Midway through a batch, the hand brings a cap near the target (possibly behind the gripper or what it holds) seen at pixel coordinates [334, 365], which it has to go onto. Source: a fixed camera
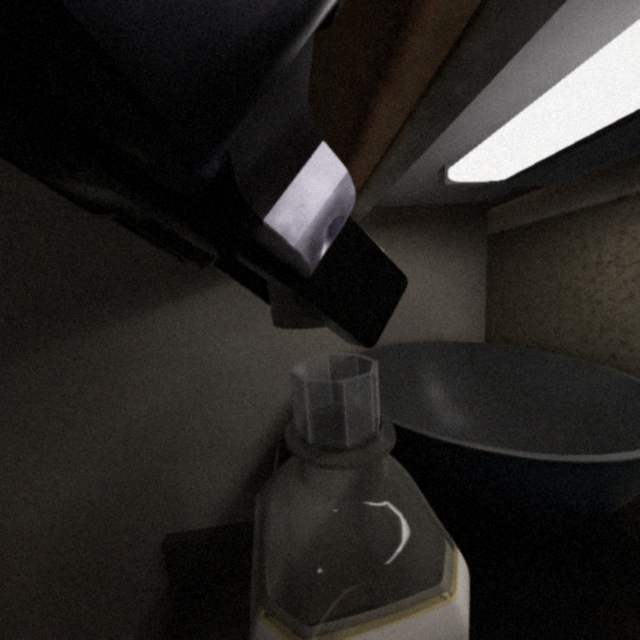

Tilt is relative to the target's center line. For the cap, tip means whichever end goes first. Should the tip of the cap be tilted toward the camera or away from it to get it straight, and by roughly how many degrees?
Toward the camera, 5°
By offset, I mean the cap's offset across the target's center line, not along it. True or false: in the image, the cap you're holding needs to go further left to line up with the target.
False
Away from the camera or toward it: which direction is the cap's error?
Away from the camera.
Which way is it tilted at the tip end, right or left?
right
